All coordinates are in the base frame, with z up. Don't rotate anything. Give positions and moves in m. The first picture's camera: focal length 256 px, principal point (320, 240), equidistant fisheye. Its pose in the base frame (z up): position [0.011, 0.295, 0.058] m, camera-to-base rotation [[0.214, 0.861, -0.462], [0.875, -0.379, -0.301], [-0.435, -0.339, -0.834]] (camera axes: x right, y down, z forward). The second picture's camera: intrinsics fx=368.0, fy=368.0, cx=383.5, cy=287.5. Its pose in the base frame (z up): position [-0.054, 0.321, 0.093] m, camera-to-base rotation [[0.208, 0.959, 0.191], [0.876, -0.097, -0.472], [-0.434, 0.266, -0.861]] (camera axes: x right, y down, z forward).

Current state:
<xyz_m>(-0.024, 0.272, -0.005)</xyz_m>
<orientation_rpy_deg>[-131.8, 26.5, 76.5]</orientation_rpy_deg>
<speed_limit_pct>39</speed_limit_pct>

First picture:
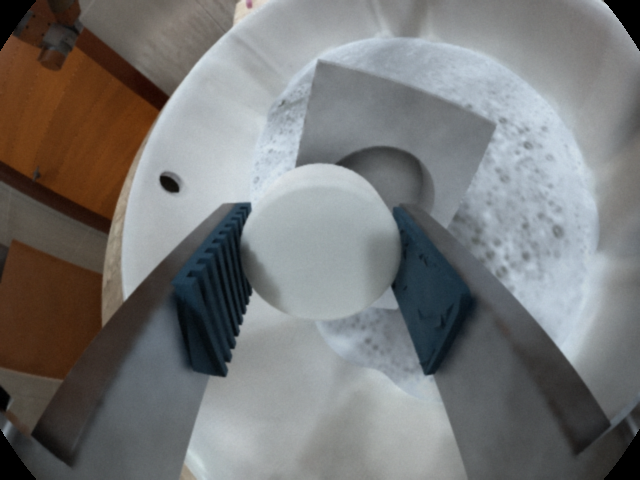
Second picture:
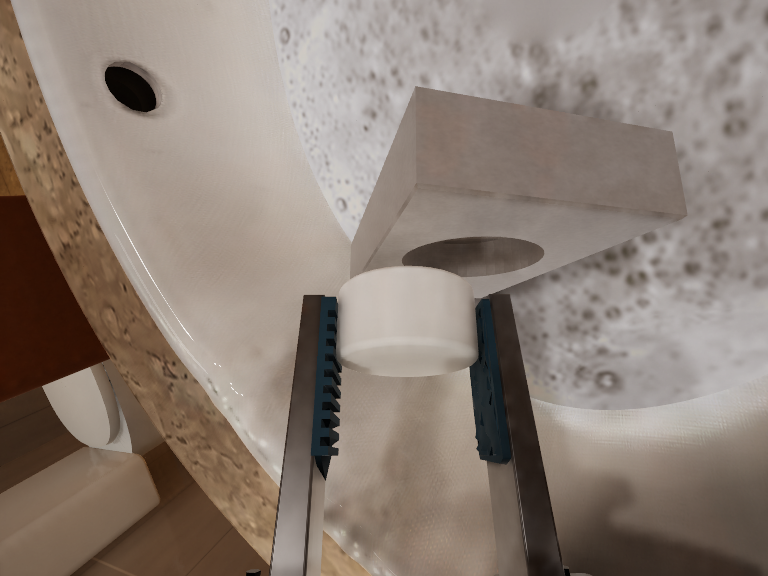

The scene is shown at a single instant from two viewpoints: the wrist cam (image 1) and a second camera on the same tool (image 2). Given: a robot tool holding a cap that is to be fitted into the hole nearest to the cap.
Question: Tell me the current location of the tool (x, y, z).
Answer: (-0.024, 0.272, -0.005)
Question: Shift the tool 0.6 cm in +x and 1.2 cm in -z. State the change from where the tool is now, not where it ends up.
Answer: (0.006, 0.000, -0.012)
